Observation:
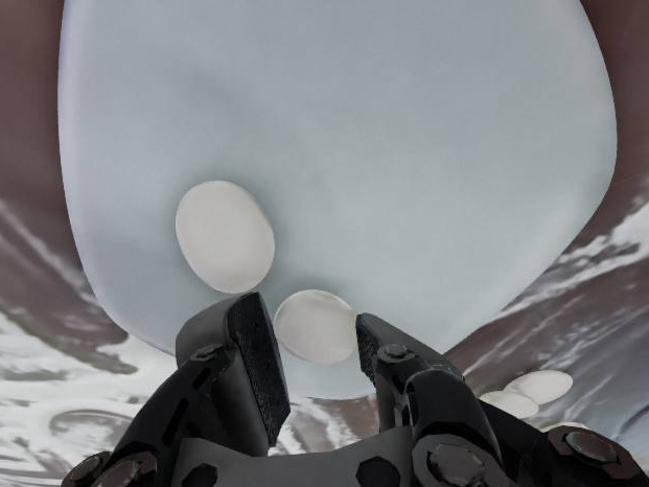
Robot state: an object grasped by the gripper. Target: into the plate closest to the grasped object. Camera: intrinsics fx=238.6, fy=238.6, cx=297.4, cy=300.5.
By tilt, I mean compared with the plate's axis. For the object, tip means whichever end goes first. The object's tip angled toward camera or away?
away
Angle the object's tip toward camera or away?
toward
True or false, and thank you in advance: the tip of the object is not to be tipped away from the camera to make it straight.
True
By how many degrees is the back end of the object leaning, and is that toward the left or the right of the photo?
5°, toward the left.
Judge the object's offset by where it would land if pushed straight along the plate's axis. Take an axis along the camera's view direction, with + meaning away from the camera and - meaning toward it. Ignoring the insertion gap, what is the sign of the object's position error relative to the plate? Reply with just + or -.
+
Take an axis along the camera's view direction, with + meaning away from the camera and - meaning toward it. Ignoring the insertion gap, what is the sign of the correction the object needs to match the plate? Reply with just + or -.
-
